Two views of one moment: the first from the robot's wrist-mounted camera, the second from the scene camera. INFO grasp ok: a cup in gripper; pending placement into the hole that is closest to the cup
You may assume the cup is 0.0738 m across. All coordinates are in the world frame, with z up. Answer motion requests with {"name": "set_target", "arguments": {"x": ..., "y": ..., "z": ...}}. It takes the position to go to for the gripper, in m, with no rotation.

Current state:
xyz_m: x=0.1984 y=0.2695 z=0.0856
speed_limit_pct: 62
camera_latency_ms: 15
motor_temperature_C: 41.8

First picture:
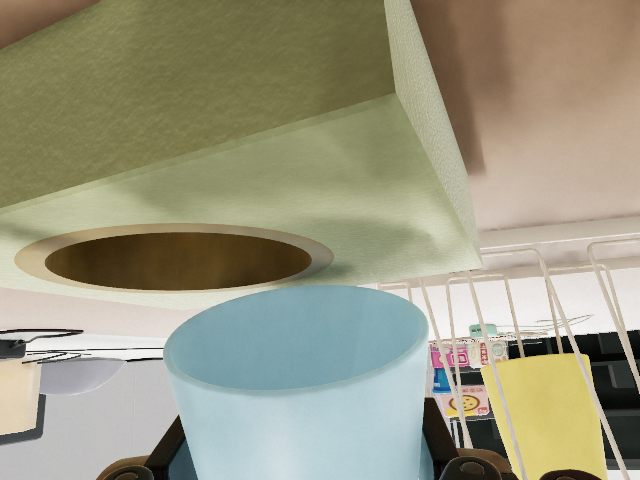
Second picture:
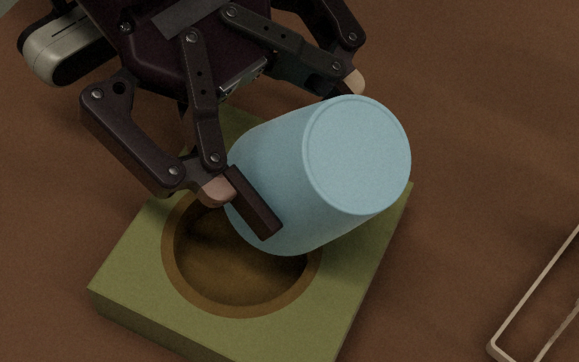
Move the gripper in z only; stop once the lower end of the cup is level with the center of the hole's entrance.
{"name": "set_target", "arguments": {"x": 0.1984, "y": 0.2695, "z": 0.0664}}

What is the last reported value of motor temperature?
41.8 C

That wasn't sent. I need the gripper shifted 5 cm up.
{"name": "set_target", "arguments": {"x": 0.1984, "y": 0.2695, "z": 0.1356}}
